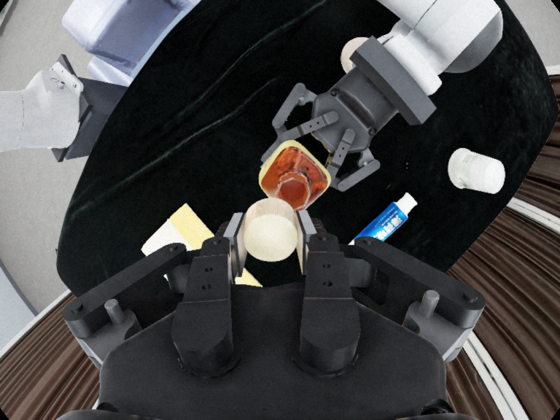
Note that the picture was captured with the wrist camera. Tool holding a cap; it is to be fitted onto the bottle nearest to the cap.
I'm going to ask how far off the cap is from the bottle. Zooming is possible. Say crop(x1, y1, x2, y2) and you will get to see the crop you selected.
crop(220, 160, 330, 270)
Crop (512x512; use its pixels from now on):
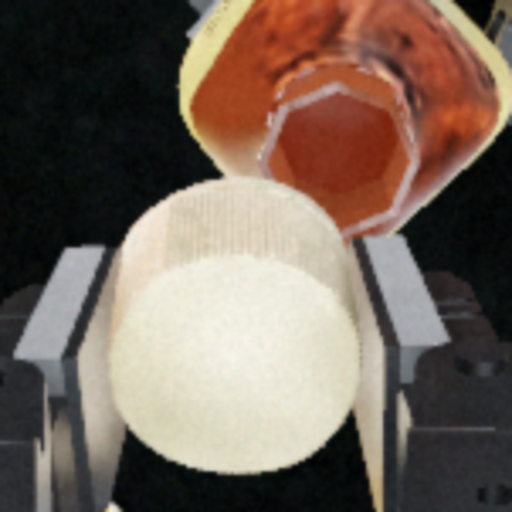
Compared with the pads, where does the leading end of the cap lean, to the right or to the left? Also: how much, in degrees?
0 degrees
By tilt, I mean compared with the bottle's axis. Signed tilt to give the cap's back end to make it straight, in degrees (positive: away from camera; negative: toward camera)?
-4°
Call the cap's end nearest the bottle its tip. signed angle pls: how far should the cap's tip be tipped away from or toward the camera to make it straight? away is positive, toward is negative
+4°
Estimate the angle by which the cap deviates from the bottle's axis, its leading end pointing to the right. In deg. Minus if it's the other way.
-6
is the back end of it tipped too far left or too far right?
right
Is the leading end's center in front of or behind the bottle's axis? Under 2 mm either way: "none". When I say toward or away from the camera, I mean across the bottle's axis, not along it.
Behind
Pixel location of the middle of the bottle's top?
(338, 161)
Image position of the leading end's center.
(234, 279)
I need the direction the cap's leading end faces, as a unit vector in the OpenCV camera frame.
[-0.03, -0.38, 0.93]
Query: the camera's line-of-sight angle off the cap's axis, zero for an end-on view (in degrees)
25 degrees
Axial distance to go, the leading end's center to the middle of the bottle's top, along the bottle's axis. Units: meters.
Unclear from nearly end-on: roughly 0.019 to 0.036 m. A side view would help.
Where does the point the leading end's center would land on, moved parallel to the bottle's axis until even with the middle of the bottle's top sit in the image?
(248, 229)
